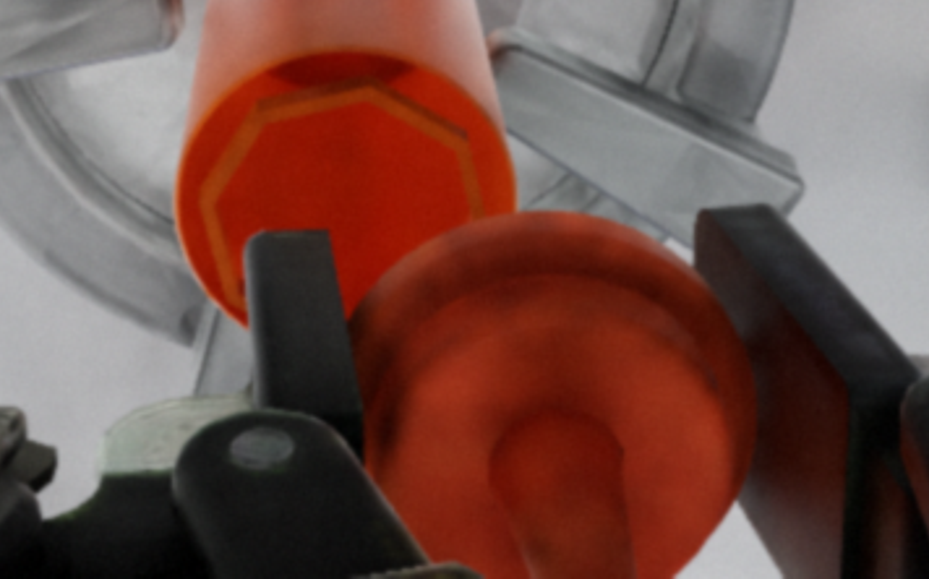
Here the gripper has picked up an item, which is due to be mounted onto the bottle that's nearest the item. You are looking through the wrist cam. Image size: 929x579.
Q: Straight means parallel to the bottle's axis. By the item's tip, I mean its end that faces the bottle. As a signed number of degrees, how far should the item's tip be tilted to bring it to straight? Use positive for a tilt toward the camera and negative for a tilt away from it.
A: +2°

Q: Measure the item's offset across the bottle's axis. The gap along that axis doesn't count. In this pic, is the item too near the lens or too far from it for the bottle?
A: Too far

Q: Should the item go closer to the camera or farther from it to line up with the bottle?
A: Closer

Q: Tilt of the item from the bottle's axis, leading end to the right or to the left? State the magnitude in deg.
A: 4 degrees left

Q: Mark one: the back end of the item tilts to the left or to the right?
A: right

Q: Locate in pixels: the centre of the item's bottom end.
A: (532, 401)

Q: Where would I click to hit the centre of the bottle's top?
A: (345, 224)

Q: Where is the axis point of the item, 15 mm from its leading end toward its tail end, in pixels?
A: (567, 490)

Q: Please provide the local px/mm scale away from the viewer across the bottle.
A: 9.1

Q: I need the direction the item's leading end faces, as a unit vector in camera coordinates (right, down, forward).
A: [0.00, -0.28, 0.96]

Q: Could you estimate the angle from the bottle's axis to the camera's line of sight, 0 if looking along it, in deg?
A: 24

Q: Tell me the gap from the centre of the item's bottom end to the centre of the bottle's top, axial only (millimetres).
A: 31.7

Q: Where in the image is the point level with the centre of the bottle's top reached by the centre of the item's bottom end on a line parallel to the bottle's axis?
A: (494, 242)

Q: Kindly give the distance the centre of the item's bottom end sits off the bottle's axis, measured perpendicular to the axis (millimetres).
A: 15.0
